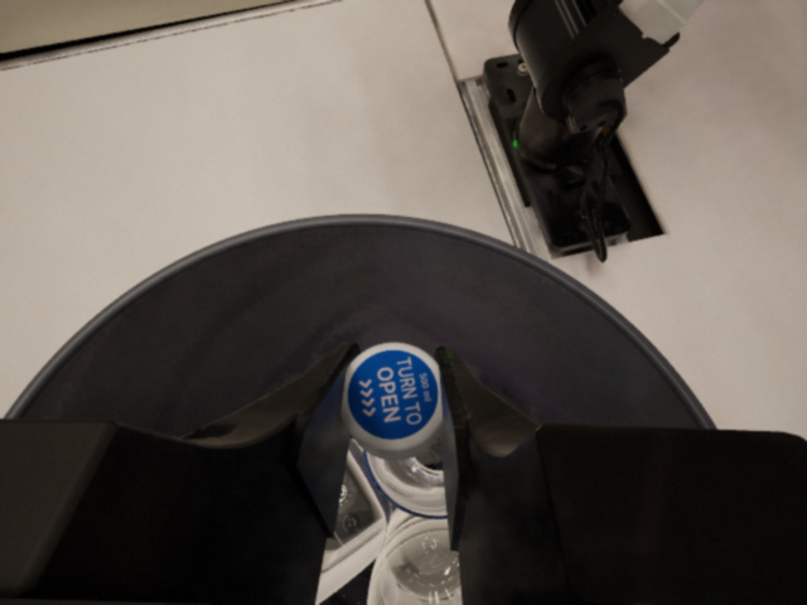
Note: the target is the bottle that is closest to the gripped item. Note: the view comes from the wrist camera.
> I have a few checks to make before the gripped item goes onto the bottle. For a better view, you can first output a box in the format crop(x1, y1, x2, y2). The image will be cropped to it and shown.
crop(340, 310, 590, 560)
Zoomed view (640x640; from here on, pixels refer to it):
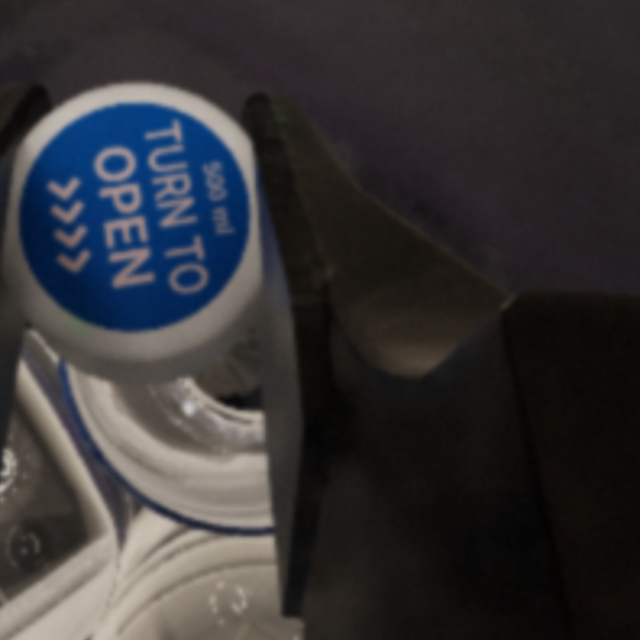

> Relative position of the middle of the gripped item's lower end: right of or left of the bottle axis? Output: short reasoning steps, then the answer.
Leading end at x=142, y=247, bottle at x=262, y=329
Gap along the axis ≈ 11.4 mm
Pushed straight on, it lands at x=144, y=254
Its miss has a component of 116.7 px left
Scale that way ≈ 7.93 px/mm
Offset = 116.7 / 7.93 = 14.7 mm
So: Left

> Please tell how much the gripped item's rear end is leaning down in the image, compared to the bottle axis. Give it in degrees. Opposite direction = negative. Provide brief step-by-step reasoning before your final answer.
Leading end at x=142, y=247
10 mm back along its center line: x=137, y=227
If it were straight, that would be at x=139, y=239
The difference has a component of 13.0 px up in the image
At about 9.27 px/mm, that's 13.0 / 9.27 = 1.4 mm
Its rear end leans asin(1.4 / 10) = 8° that way, so its leading end points down in the image
So: -8

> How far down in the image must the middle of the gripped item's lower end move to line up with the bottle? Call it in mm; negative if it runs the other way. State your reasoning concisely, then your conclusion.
Leading end at x=142, y=247, bottle at x=262, y=329
Gap along the axis ≈ 11.4 mm
Pushed straight on, it lands at x=144, y=254
Its miss has a component of 74.4 px up in the image
Scale that way ≈ 8.2 px/mm
Offset = 74.4 / 8.2 = 9.1 mm
So: 9.1

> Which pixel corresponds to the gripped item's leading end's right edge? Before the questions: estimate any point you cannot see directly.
x=274, y=246

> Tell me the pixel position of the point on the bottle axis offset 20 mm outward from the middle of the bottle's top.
x=275, y=326

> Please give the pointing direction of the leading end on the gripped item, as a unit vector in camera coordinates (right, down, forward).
[0.04, 0.43, 0.90]

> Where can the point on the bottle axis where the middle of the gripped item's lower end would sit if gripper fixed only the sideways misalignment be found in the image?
x=269, y=327
